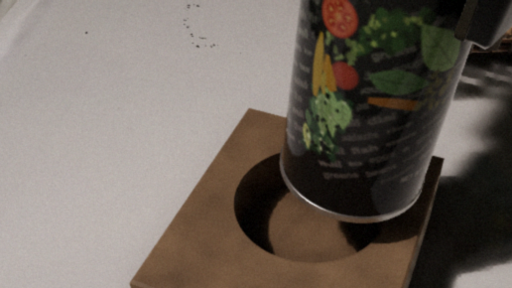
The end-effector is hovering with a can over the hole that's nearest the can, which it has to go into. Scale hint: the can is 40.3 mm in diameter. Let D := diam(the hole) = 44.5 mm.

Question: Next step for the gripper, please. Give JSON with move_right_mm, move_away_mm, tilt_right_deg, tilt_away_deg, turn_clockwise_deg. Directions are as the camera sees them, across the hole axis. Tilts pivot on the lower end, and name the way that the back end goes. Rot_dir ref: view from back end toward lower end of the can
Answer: {"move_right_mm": -10.7, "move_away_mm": -2.9, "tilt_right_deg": -5, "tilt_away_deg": 1, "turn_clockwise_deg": 0}
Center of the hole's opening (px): [311, 200]
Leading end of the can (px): [351, 167]
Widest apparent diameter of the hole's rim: 154 px
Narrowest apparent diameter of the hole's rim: 114 px
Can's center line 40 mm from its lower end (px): [379, 49]
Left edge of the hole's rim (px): [234, 194]
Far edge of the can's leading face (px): [354, 120]
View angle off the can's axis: 45°
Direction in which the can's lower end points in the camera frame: [-0.11, 0.68, 0.72]
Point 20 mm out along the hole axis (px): [313, 150]
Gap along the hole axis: 11.7 mm
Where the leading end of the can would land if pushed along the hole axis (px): [348, 196]
